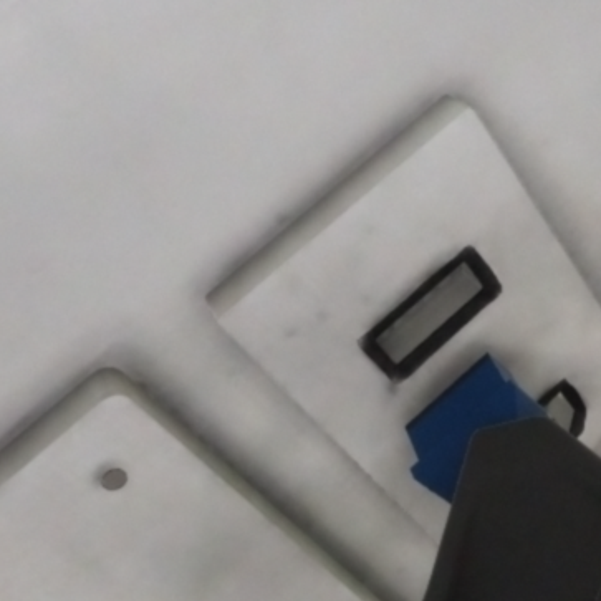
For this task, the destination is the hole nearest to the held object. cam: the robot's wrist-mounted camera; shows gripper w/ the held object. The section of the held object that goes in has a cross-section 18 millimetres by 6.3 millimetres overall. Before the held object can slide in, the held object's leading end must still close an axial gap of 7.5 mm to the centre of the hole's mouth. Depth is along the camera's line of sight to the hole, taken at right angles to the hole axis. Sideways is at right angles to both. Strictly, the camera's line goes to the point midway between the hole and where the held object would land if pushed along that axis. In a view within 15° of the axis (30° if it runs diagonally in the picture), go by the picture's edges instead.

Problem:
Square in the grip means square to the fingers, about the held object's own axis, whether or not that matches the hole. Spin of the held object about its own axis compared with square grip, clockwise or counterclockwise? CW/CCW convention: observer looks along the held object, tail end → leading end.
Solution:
Counterclockwise
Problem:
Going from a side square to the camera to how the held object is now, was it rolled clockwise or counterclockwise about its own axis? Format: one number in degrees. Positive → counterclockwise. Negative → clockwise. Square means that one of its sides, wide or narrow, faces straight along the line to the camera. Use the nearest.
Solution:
19
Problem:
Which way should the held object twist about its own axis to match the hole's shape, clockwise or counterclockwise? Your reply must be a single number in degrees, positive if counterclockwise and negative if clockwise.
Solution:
-9
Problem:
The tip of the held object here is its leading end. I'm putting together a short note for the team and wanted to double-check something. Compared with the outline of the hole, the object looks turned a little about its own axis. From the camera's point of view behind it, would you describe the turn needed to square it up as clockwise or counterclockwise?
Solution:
Clockwise
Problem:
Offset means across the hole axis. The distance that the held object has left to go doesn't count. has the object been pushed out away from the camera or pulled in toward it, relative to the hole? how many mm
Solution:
pushed out away from the camera, 10.3 mm
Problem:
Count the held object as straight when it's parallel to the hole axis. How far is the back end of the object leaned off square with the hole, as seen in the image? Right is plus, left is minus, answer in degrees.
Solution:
-10°
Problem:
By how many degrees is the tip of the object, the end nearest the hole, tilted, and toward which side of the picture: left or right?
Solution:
10° to the right
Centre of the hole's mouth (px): (431, 314)
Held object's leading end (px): (457, 399)
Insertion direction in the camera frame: [-0.46, -0.34, 0.82]
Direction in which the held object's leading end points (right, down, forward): [-0.31, -0.44, 0.84]
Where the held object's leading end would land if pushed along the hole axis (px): (437, 377)
